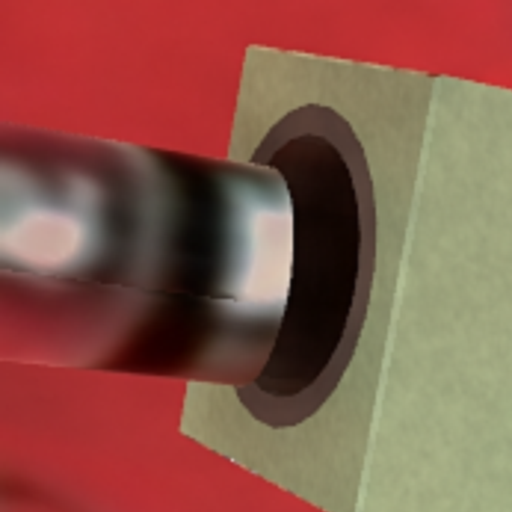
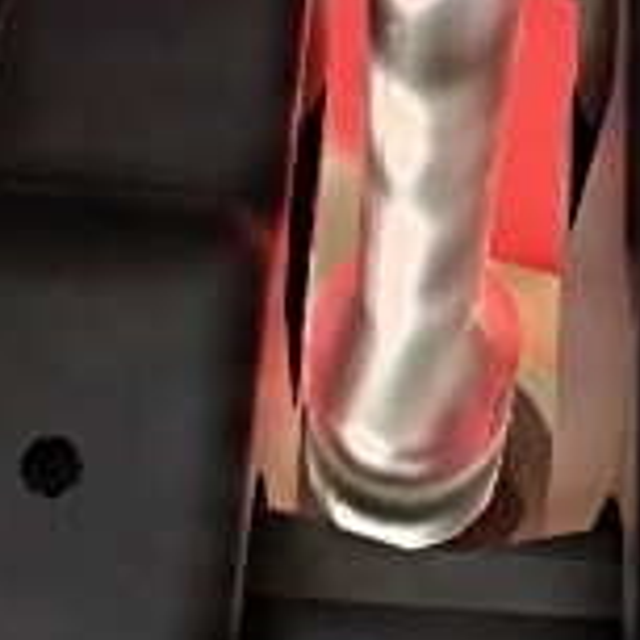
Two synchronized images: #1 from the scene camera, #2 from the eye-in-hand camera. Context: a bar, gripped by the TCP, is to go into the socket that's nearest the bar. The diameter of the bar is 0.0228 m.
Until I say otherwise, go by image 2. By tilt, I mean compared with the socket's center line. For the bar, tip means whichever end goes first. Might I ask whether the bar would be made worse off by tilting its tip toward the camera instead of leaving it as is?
Yes
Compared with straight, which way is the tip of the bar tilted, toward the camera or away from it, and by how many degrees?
Toward the camera, 7.0°
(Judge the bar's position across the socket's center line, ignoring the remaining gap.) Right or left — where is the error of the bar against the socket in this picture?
Left
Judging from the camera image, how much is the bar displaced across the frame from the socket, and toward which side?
1.5 mm toward the left
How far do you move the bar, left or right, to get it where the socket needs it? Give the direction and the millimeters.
1.5 mm right
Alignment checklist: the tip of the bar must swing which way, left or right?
right
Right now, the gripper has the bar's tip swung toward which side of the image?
Left
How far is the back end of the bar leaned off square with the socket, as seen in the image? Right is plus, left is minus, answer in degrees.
6.1°
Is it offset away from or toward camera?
Away
